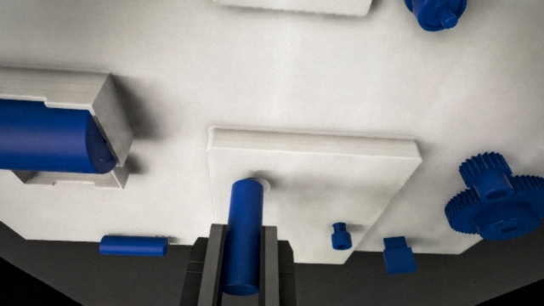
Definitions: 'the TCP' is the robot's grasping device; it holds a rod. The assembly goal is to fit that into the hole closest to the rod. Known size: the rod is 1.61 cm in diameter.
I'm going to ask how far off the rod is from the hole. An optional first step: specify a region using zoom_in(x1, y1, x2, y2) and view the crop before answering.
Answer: zoom_in(150, 126, 330, 306)
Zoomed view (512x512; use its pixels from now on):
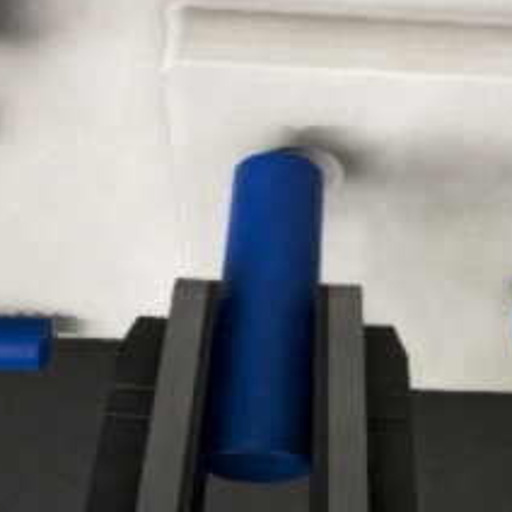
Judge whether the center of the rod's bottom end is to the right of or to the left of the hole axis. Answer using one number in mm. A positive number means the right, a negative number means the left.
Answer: -3.5
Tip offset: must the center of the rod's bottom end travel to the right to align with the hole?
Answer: yes
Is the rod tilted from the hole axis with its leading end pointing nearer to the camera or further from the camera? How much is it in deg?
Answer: 0°
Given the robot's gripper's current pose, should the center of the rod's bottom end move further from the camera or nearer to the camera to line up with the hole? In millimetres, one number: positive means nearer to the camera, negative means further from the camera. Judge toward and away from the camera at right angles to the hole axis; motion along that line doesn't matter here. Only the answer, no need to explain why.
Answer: -10.4
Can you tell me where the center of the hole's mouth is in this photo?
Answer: (298, 171)
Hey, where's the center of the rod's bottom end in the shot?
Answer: (279, 175)
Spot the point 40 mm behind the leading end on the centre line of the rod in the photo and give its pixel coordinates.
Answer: (261, 402)
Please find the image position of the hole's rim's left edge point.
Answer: (254, 169)
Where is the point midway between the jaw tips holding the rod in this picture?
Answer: (265, 349)
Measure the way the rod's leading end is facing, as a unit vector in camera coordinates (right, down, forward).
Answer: [0.02, -0.78, 0.63]
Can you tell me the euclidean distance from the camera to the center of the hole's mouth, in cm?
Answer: 16.8 cm
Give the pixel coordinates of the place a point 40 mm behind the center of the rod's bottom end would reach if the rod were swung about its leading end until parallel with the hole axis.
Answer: (264, 403)
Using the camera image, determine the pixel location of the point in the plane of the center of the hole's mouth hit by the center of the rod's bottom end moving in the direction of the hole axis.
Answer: (281, 140)
